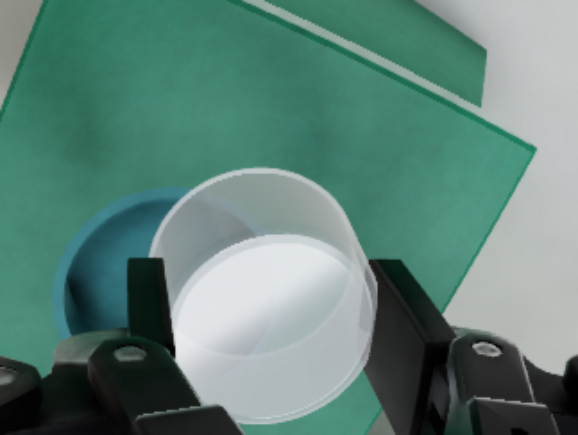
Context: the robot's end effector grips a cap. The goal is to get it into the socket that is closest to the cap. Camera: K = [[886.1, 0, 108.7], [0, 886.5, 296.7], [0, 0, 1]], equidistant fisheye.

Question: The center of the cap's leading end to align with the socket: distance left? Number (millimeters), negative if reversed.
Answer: 19
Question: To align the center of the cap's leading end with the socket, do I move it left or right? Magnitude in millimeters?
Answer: 19 mm left
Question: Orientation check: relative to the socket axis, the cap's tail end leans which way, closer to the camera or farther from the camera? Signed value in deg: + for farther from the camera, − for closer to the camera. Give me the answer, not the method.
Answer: 2.9
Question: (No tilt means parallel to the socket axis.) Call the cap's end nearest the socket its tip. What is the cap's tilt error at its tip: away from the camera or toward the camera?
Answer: The tip is off by 2.9° toward the camera.
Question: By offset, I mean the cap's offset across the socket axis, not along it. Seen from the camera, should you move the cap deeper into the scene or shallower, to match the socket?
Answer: Deeper
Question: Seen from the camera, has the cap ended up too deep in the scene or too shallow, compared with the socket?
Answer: Too shallow
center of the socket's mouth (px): (169, 299)
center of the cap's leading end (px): (252, 268)
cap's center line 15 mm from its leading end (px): (263, 303)
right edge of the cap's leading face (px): (356, 245)
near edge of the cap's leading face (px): (232, 170)
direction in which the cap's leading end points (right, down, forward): [0.00, -0.49, 0.87]
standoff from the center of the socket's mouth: 4 mm
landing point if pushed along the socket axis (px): (250, 261)
